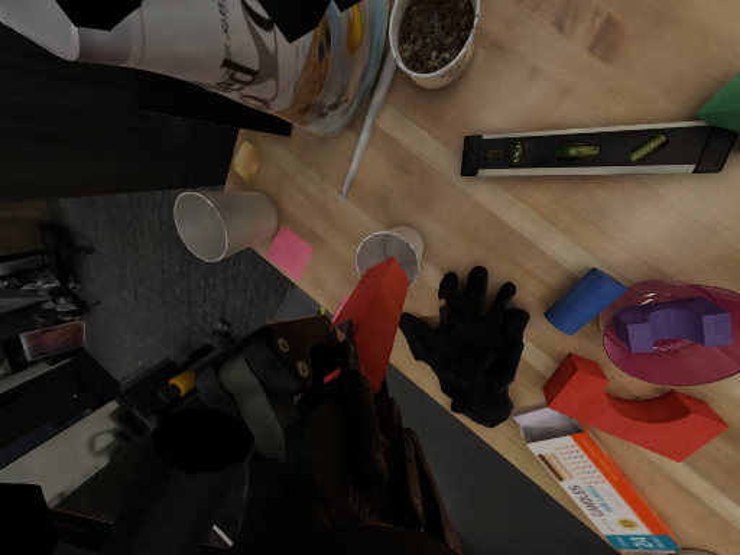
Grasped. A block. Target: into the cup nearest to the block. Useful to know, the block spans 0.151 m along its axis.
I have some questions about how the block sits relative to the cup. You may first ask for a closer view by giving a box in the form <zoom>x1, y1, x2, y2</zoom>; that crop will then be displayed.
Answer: <zoom>310, 180, 490, 360</zoom>
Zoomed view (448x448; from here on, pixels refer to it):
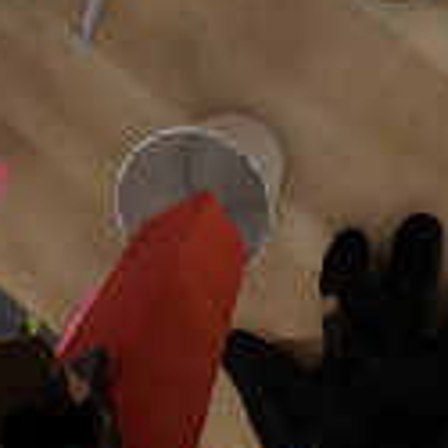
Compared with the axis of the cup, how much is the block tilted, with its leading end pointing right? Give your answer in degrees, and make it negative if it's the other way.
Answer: -7
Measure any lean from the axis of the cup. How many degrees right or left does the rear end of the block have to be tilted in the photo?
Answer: 7° left.
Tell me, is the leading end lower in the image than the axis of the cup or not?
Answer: Yes
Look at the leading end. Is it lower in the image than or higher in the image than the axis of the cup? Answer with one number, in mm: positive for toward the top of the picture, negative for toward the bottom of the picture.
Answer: -6.0
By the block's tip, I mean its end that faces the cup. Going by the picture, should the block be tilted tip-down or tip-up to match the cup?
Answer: tip-down
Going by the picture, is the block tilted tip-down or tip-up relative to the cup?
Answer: tip-up
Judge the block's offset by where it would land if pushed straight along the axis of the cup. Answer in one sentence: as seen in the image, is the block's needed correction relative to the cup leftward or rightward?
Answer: Its needed correction is leftward.
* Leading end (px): (195, 236)
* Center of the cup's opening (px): (190, 210)
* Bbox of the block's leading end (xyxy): [142, 185, 250, 282]
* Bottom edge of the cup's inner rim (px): (188, 281)
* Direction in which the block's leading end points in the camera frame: [0.25, -0.44, 0.86]
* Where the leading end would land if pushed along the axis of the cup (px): (205, 224)
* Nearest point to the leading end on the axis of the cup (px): (179, 221)
